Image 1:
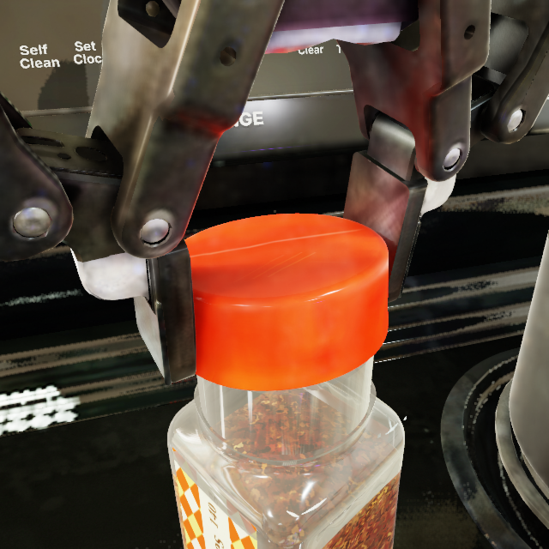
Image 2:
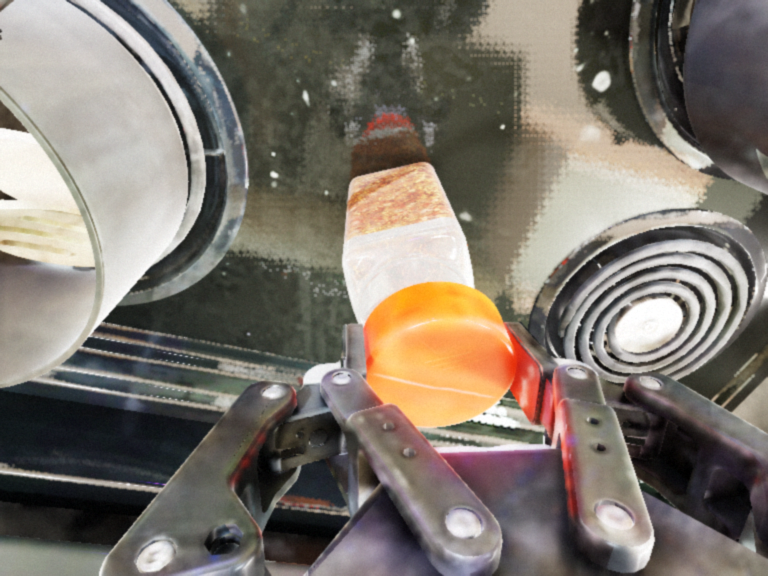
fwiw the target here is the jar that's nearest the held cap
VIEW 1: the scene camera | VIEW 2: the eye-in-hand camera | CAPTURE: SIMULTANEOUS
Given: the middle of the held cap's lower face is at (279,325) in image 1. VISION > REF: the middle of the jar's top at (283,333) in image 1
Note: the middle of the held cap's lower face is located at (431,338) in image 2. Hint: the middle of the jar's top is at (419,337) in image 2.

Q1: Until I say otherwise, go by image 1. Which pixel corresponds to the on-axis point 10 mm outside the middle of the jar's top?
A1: (282,302)
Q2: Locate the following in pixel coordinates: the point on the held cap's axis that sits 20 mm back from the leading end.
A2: (273,255)
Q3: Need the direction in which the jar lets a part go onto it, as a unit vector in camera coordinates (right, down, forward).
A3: [0.03, 0.89, 0.46]
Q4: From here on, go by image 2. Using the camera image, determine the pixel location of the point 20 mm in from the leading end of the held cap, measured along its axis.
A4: (439,376)
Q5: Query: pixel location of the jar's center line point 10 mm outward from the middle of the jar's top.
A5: (422,353)
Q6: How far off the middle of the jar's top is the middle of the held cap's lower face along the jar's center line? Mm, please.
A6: 6.1 mm
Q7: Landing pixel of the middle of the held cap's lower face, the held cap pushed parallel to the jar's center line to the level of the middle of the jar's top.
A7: (429,329)
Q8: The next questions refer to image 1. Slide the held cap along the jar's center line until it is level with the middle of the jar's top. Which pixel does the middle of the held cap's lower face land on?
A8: (280,344)
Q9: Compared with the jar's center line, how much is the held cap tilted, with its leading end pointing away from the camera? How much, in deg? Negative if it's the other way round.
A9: -2
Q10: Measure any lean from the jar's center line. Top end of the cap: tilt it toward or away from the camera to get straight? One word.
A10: toward
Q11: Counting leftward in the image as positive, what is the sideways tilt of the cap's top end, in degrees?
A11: 3°
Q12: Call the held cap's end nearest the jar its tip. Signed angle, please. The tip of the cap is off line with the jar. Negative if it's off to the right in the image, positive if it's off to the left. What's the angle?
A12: -3°
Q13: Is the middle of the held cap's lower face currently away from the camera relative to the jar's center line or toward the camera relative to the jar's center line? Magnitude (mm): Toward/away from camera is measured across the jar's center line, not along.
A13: Toward, 5.6 mm
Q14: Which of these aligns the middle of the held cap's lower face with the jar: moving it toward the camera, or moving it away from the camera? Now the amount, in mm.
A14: Away, 5.6 mm
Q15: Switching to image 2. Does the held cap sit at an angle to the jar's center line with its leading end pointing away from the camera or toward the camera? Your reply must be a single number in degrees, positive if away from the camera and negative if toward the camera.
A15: -4
